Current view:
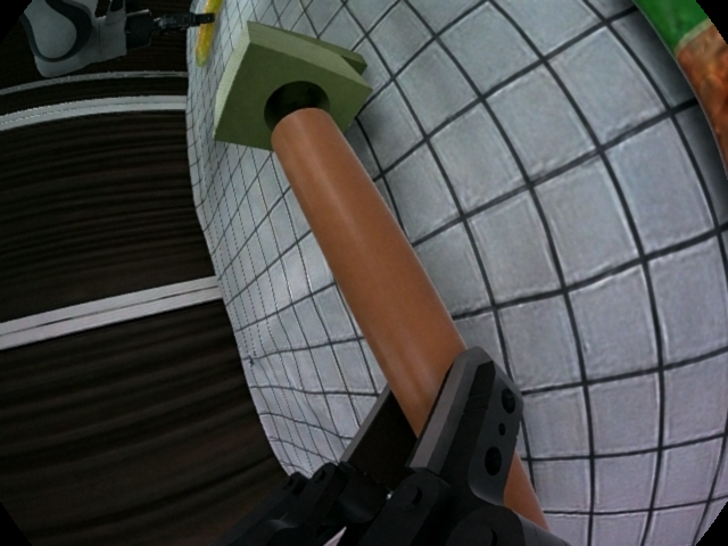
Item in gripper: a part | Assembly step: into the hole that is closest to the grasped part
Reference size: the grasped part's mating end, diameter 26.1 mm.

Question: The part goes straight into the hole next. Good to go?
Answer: Not yet. Tilt the part's back end 5° left and 14° towards the camera, pivoting on its leading end. Move the part 2 mm right. Then slide it straight in.

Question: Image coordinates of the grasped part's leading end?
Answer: [301, 131]

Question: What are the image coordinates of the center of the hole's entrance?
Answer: [297, 110]

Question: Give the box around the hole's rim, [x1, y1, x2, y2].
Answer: [263, 81, 329, 138]

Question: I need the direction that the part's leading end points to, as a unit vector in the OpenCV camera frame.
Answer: [-0.45, -0.87, 0.22]

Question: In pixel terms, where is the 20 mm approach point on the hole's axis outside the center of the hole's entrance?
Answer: [306, 133]

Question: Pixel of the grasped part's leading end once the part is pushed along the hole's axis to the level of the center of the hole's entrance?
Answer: [294, 112]

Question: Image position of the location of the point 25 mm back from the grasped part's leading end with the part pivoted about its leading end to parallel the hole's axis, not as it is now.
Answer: [315, 168]

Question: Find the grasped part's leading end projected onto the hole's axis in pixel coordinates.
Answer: [305, 129]
